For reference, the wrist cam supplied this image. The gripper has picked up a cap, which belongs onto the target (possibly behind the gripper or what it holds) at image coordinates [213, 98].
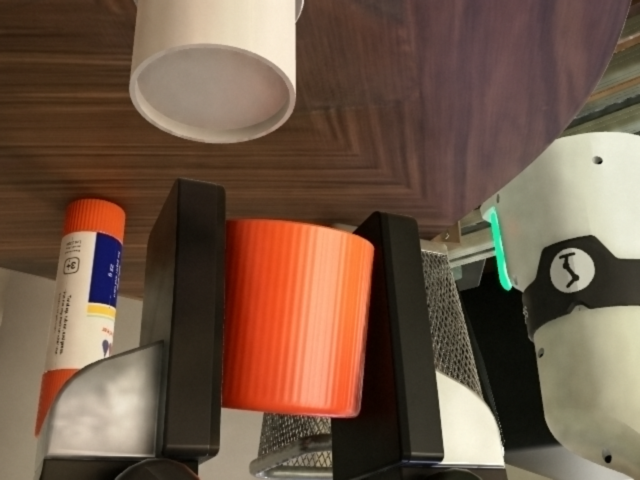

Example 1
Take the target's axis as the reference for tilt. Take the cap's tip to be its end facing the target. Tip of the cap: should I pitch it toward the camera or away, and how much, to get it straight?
Away, 14.3°

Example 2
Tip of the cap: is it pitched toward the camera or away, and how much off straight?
Toward, 14.3°

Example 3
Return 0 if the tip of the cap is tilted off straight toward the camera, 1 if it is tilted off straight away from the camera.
0

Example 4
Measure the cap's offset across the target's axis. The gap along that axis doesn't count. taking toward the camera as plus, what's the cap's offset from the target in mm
-13.5 mm

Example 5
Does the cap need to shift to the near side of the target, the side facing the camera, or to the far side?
near

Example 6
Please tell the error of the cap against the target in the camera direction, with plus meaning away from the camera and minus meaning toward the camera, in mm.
+13.5 mm

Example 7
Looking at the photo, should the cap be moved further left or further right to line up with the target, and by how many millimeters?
Further left, 11.3 mm

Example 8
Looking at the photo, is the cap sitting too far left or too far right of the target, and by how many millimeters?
Too far right, 11.3 mm

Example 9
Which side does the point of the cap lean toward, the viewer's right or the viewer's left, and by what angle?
The viewer's right, 5.1°

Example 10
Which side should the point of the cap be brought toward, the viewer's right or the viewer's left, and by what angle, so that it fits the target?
The viewer's left, 5.1°
